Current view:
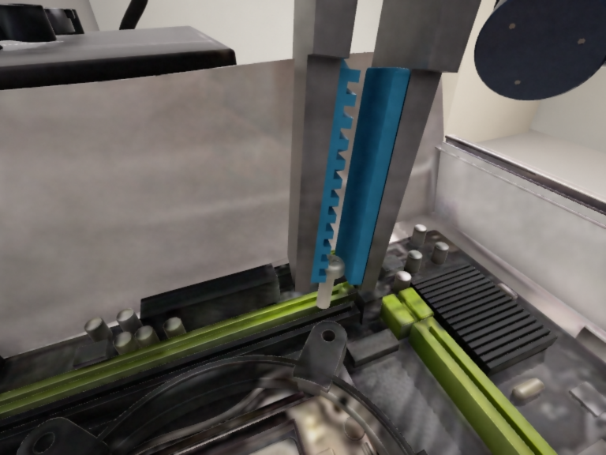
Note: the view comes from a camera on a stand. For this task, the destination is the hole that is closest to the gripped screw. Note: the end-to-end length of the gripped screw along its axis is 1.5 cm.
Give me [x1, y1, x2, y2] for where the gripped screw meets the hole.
[240, 210, 390, 360]
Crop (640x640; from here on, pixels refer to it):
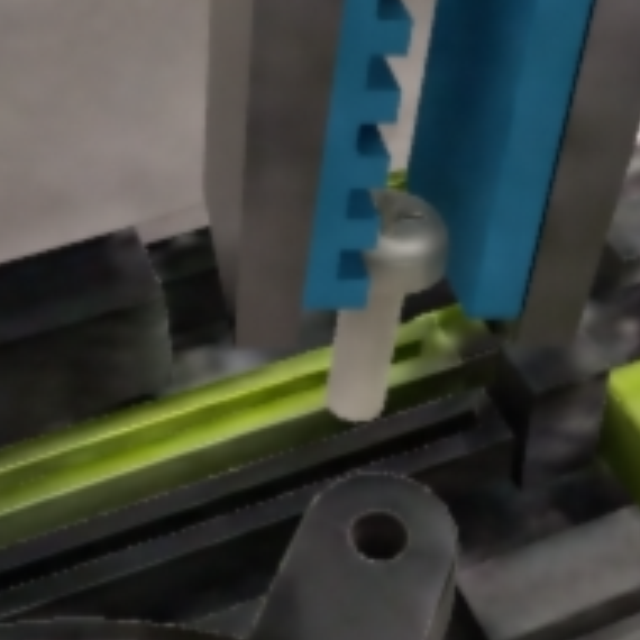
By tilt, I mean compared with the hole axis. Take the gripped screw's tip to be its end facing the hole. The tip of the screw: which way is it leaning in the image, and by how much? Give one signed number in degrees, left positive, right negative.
6.9°
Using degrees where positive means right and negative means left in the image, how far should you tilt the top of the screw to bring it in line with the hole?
-6.9°
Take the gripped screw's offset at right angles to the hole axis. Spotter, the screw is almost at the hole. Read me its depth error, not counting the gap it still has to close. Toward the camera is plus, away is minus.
+1.9 mm
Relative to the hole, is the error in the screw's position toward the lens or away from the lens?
Toward the lens
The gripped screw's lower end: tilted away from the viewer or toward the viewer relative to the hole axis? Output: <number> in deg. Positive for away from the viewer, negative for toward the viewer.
-10.2
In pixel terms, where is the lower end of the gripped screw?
[353, 405]
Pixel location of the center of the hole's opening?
[379, 535]
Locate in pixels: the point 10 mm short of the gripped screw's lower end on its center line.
[374, 283]
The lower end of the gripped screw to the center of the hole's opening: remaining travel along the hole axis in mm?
17.2 mm
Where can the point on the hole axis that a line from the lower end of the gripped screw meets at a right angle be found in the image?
[384, 384]
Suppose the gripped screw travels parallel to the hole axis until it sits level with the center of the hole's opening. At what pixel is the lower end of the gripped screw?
[351, 556]
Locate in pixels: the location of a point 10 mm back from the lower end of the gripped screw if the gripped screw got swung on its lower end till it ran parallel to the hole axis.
[354, 300]
